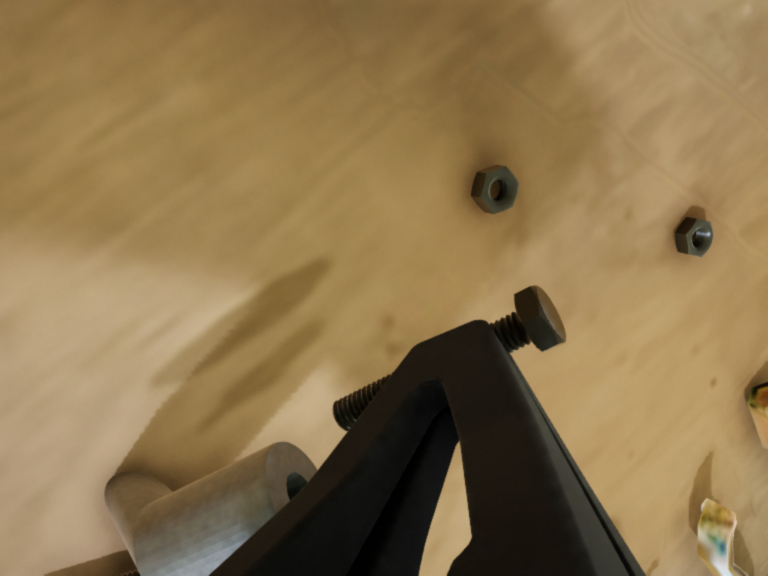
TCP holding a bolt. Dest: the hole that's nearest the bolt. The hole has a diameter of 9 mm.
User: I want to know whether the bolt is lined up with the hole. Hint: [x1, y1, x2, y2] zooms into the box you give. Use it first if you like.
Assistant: [180, 340, 410, 570]
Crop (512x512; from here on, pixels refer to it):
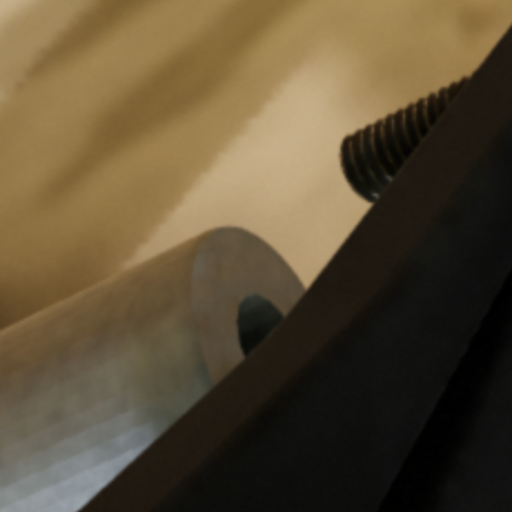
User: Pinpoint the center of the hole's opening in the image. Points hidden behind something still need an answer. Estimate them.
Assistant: (270, 348)
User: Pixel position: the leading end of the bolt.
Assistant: (358, 171)
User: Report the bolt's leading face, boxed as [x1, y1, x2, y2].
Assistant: [336, 136, 380, 206]
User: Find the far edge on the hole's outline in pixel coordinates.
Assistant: (294, 335)
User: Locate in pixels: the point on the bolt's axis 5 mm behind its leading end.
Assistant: (411, 145)
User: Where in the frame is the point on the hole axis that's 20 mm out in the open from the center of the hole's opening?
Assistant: (486, 249)
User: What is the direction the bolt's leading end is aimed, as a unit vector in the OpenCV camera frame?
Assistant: [-0.82, 0.45, 0.35]
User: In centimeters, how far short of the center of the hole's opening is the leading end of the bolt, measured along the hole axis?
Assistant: 1.31 cm
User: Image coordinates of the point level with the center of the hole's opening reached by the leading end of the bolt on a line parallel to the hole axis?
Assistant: (222, 236)
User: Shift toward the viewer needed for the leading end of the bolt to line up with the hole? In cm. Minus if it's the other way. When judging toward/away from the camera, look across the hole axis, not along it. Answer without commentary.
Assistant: +0.01
